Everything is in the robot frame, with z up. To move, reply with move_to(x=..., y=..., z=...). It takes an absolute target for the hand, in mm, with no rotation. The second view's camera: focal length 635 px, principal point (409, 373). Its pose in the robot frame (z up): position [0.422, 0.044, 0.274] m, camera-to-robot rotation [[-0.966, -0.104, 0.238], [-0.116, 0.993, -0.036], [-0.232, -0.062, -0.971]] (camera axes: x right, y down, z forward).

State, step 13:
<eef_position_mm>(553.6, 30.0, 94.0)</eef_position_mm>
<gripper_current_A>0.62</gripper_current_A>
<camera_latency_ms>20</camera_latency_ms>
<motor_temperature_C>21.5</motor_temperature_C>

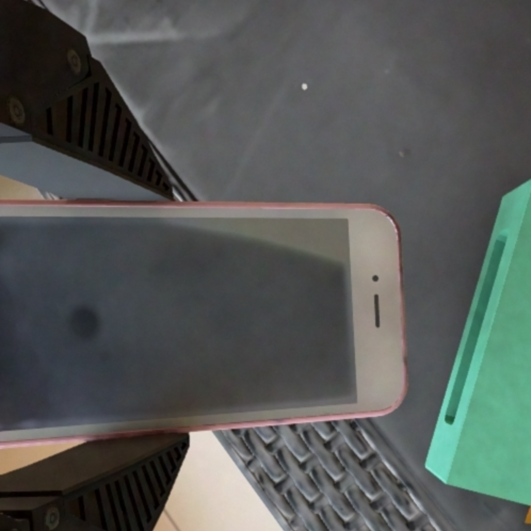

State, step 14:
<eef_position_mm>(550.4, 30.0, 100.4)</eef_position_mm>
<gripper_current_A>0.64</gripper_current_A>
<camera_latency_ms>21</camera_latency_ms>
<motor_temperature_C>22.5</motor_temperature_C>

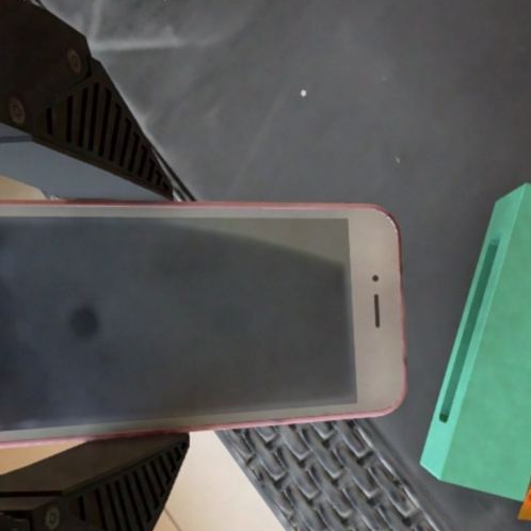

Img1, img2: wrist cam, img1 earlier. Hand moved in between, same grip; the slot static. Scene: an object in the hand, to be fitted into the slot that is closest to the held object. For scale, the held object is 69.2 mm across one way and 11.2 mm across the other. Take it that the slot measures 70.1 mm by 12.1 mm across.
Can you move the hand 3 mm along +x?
move_to(x=553.4, y=30.0, z=100.4)
